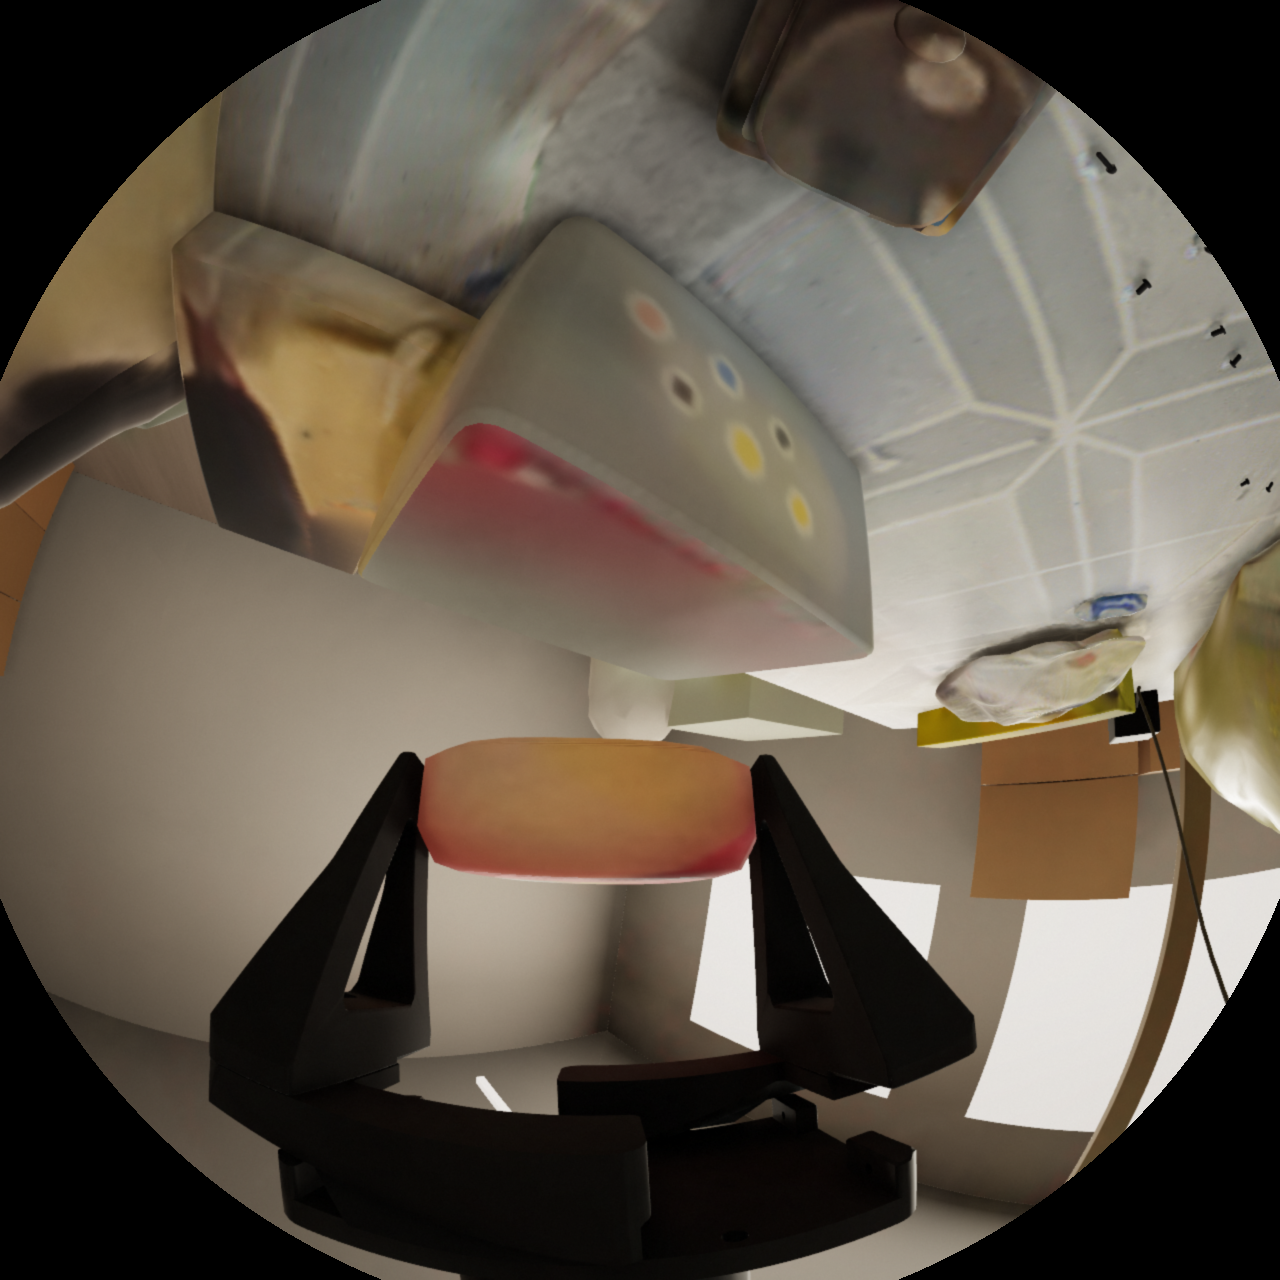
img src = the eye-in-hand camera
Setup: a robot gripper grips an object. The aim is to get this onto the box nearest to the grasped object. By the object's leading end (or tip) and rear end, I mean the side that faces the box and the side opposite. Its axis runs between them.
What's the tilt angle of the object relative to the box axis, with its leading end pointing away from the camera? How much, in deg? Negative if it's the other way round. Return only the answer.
14

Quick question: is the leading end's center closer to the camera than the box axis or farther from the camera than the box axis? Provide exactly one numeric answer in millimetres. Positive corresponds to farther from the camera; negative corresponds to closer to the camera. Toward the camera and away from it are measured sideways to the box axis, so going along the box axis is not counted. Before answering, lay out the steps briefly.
Leading end at (591, 800), box at (618, 616)
Gap along the axis ≈ 55.0 mm
Pushed straight on, it lands at (612, 646)
Its miss has a component of 30.1 px farther from the camera
Scale that way ≈ 0.9 px/mm
Offset = 30.1 / 0.9 = 33.4 mm
So: 33.4

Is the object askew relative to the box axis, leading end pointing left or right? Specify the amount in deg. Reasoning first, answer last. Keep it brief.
Leading end at (591, 800)
20 mm back along its center line: (590, 858)
If it were straight, that would be at (583, 857)
The difference has a component of 6.7 px right
At about 2.99 px/mm, that's 6.7 / 2.99 = 2.2 mm
Its rear end leans asin(2.2 / 20) = 6° that way, so its leading end points left
So: left, 6 deg
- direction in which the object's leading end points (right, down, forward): [-0.01, -0.87, 0.50]
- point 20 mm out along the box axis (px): (609, 683)
